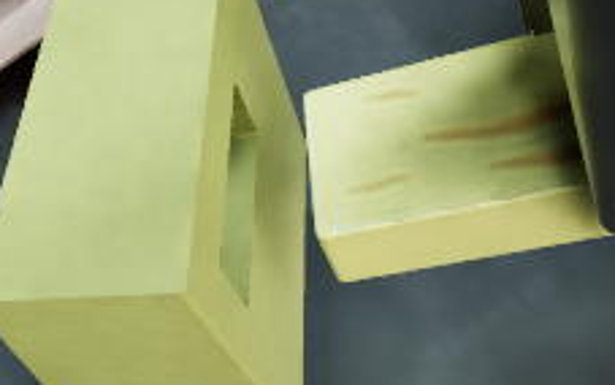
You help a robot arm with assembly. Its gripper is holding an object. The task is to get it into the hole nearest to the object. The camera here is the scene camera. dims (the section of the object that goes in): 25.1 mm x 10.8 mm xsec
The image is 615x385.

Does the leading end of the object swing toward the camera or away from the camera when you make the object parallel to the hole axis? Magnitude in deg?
0°

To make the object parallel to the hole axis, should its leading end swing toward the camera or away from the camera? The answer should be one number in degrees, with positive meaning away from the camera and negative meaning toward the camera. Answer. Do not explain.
0

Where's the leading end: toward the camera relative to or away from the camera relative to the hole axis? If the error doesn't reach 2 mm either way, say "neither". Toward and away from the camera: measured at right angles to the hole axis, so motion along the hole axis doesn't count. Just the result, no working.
Away

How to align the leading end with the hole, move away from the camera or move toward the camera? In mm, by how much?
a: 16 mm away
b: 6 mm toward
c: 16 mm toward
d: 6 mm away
b

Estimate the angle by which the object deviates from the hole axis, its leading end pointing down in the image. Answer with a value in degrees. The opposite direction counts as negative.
7

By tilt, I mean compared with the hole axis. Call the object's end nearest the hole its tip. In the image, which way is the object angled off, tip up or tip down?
Tip down

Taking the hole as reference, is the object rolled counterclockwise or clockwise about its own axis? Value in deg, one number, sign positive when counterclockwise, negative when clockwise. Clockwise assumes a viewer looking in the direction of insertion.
-7
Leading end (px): (318, 183)
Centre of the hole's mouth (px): (241, 191)
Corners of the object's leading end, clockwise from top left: (301, 91), (321, 140), (337, 285), (314, 238)
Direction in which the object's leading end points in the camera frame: [-0.93, 0.23, 0.29]
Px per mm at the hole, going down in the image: 7.7
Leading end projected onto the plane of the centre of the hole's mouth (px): (252, 189)
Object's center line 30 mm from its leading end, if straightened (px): (562, 162)
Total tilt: 7°
